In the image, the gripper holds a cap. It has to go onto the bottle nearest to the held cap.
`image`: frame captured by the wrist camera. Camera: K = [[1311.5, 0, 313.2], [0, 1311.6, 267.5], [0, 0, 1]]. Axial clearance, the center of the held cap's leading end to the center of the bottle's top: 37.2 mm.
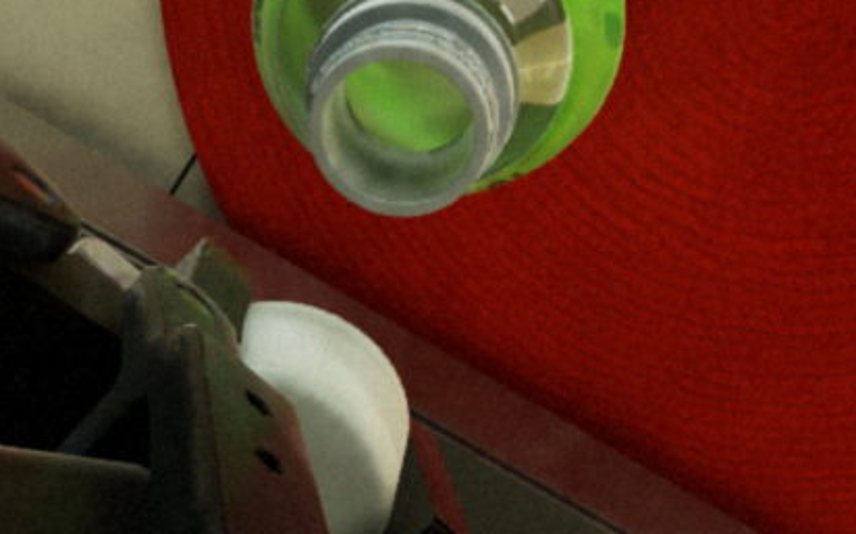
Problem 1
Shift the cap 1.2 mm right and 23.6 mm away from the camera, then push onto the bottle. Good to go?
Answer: No. That move goes the wrong way. Shift the cap 1.2 mm right and 23.6 mm toward the camera. Then guide it straight on.
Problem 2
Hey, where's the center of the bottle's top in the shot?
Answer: (397, 134)
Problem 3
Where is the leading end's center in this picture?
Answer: (287, 407)
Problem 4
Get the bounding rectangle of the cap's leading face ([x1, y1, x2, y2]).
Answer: [168, 296, 410, 509]
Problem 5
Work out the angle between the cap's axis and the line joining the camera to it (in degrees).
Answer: 33 degrees
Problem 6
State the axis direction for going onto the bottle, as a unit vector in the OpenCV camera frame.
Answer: [0.18, -0.43, 0.88]
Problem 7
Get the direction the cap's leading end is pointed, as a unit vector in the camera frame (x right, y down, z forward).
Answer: [0.17, -0.42, 0.89]
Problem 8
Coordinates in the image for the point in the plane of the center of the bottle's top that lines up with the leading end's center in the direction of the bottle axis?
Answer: (337, 273)
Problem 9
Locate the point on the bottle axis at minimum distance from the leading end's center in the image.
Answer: (357, 246)
